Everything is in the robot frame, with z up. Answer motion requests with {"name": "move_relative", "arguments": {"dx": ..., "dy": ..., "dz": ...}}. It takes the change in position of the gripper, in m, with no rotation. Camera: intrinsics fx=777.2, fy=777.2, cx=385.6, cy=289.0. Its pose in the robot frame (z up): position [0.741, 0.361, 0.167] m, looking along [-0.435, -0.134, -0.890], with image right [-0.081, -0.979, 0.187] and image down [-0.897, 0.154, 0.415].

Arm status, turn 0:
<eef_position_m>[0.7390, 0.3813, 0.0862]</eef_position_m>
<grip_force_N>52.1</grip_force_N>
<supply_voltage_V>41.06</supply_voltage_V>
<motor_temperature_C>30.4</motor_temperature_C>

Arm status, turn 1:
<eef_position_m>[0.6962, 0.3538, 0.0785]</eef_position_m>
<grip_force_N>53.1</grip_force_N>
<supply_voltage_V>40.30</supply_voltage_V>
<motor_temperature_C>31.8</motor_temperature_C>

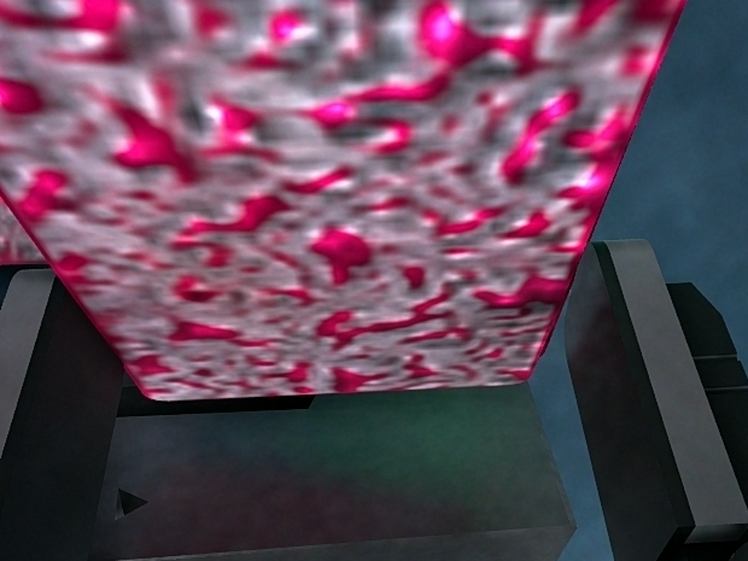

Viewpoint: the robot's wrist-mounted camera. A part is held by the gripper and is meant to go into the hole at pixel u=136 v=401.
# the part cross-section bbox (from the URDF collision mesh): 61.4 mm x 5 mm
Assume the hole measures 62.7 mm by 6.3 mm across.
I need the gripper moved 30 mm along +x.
{"name": "move_relative", "arguments": {"dx": 0.0300, "dy": 0.0000, "dz": 0.0000}}
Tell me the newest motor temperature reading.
31.8 C
